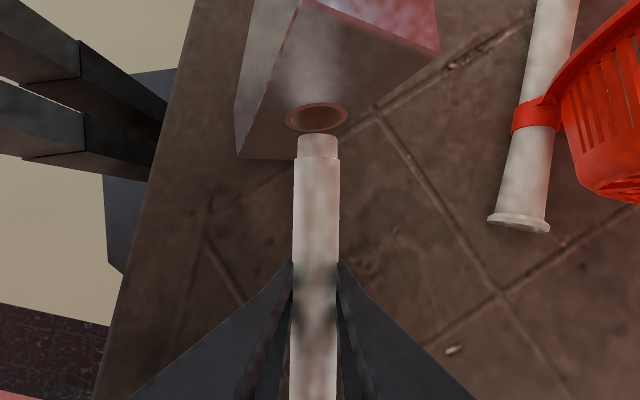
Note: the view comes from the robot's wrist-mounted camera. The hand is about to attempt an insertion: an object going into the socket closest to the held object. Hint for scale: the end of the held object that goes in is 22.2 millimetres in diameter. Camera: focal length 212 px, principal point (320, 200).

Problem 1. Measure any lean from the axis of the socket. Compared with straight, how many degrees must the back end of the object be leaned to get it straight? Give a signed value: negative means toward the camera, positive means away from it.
-6°
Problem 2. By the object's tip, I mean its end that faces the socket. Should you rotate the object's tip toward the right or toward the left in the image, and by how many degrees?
Toward the left, 7°
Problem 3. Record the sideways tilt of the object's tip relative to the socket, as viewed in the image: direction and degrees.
Right, 7°
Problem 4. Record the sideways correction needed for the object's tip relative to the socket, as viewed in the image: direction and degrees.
Left, 7°
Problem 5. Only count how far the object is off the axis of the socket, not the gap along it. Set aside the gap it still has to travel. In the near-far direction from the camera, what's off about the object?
It's too far from the camera.
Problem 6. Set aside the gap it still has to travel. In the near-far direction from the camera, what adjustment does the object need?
Move it nearer the camera.
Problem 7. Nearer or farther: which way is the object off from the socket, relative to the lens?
Farther
